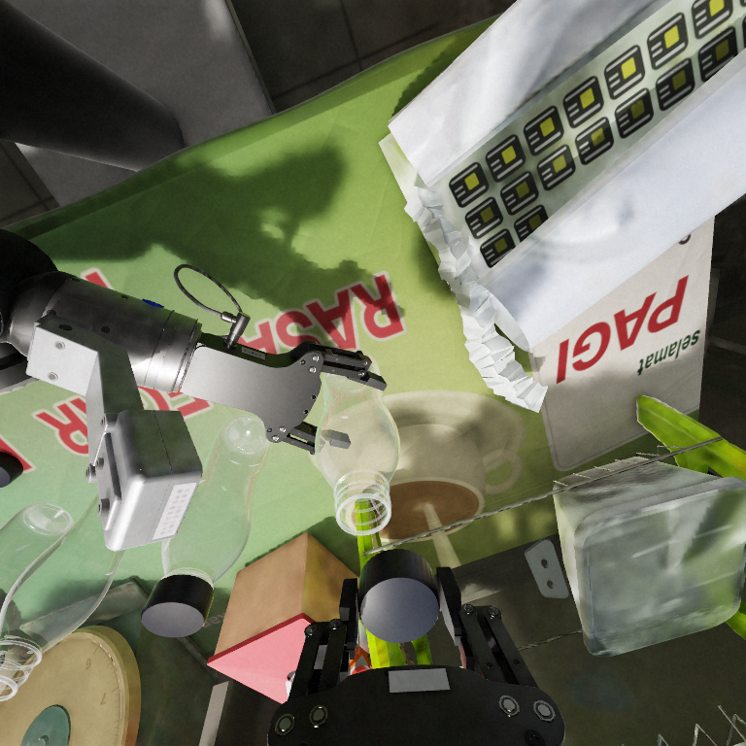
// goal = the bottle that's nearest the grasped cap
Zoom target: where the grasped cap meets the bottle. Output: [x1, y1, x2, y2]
[280, 500, 470, 690]
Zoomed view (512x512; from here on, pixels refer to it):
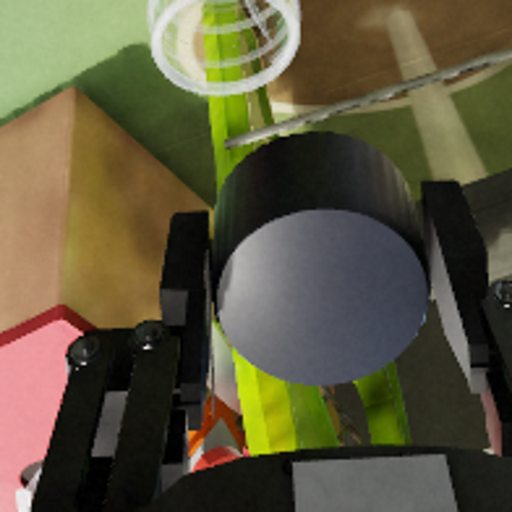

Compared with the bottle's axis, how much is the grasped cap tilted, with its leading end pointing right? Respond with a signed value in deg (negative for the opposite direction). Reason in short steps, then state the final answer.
Leading end at (314, 218)
10 mm back along its center line: (318, 262)
If it were straight, that would be at (322, 270)
The difference has a component of 3.2 px left
At about 5.28 px/mm, that's 3.2 / 5.28 = 0.6 mm
Its tail end leans asin(0.6 / 10) = 3° that way, so its leading end points right
Answer: 3

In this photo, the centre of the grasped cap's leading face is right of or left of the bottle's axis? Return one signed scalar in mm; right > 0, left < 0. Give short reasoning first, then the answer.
Leading end at (314, 218), bottle at (226, 44)
Gap along the axis ≈ 30.9 mm
Pushed straight on, it lands at (291, 86)
Its miss has a component of 58.9 px right
Scale that way ≈ 4.42 px/mm
Offset = 58.9 / 4.42 = 13.3 mm
Answer: 13.3

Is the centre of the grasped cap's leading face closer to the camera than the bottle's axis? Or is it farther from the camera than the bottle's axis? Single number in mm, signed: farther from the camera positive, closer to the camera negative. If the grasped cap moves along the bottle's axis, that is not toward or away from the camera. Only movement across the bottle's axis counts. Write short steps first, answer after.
Leading end at (314, 218), bottle at (226, 44)
Gap along the axis ≈ 30.9 mm
Pushed straight on, it lands at (291, 86)
Its miss has a component of 52.0 px farther from the camera
Scale that way ≈ 3.15 px/mm
Offset = 52.0 / 3.15 = 16.5 mm
Answer: 16.5

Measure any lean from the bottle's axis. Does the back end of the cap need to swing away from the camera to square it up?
Yes

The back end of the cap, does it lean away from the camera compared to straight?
No
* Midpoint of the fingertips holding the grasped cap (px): (317, 238)
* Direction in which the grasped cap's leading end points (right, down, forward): [-0.02, -0.20, 0.98]
